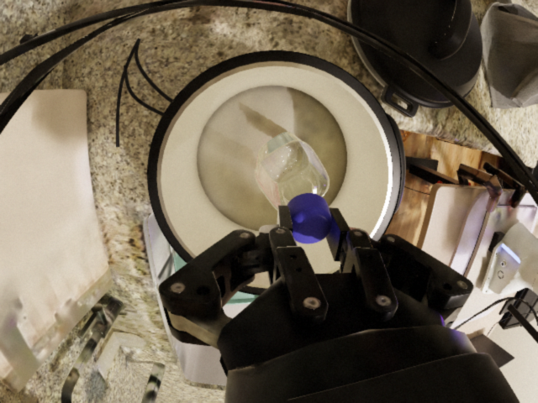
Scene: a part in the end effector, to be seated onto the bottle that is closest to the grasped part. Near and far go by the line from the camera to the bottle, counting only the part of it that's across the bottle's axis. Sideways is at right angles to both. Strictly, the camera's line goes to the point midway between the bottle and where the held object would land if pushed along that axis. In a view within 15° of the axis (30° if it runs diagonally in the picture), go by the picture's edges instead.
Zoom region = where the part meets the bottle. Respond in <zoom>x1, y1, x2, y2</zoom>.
<zoom>240, 150, 340, 250</zoom>
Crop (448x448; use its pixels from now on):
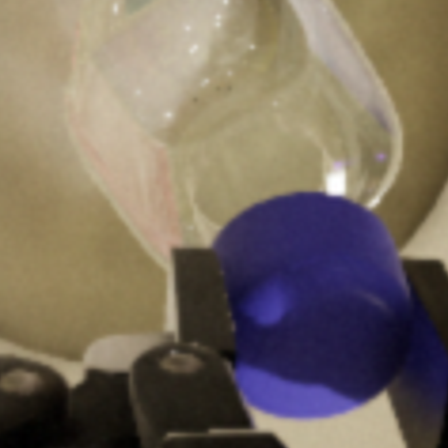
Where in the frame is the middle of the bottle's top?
(269, 203)
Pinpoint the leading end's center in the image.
(300, 274)
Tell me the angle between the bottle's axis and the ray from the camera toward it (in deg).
20.8 degrees
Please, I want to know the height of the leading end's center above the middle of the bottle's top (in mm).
14 mm
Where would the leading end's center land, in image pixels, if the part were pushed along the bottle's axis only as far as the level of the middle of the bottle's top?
(286, 241)
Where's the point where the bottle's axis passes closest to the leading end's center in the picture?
(282, 234)
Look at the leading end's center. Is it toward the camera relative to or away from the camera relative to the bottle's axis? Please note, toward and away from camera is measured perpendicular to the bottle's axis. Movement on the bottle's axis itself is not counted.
away
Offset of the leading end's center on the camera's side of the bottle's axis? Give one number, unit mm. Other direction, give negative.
-8
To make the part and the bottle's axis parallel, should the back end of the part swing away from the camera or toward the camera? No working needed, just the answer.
toward
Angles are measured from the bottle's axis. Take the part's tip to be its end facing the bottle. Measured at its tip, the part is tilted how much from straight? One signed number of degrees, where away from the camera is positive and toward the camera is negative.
-11.8°
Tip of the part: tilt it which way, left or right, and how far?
6.5° to the left
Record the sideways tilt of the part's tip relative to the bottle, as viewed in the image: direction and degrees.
Right, 6.5°
